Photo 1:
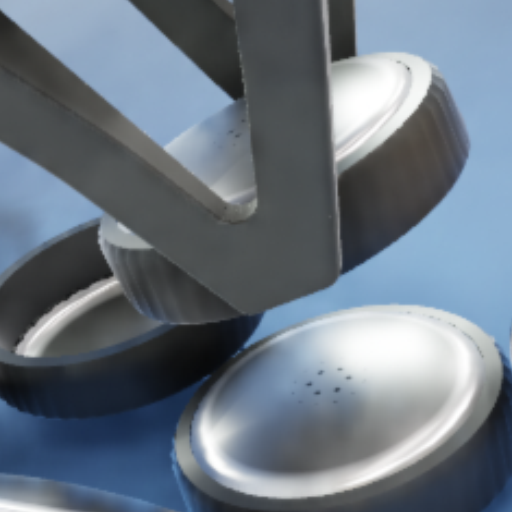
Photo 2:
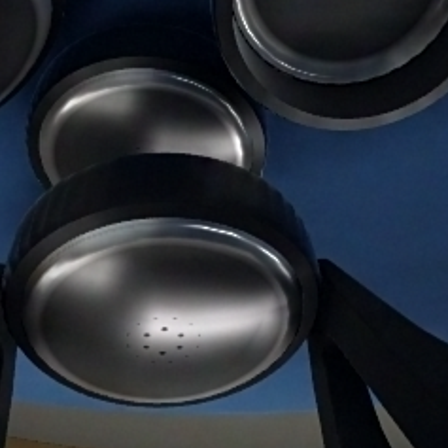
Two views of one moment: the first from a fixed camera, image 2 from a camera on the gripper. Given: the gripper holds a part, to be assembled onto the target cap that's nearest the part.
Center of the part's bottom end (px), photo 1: x=297, y=216
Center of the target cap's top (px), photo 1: x=328, y=381
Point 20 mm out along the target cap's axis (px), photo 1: x=294, y=277
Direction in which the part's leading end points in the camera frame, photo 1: [0.44, 0.80, 0.41]
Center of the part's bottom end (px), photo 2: x=160, y=276
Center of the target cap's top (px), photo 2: x=144, y=169
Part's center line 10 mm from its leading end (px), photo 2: x=162, y=314
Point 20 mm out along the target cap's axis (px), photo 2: x=138, y=237
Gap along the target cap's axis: 27.7 mm
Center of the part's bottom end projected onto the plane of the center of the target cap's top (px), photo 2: x=164, y=177
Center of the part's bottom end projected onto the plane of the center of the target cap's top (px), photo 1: x=343, y=362
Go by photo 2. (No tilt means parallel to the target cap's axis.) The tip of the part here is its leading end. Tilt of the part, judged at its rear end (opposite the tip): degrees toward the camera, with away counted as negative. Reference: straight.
10°
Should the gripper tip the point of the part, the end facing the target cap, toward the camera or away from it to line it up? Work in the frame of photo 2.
Toward the camera
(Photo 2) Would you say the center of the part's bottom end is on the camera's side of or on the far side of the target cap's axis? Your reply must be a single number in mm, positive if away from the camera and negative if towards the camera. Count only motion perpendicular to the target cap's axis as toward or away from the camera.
2.1
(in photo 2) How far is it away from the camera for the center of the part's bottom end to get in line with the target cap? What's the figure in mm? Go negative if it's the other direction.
-2.1
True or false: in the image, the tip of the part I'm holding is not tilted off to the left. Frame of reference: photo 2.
False
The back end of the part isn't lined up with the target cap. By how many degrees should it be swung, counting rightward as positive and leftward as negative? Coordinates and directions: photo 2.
-3°
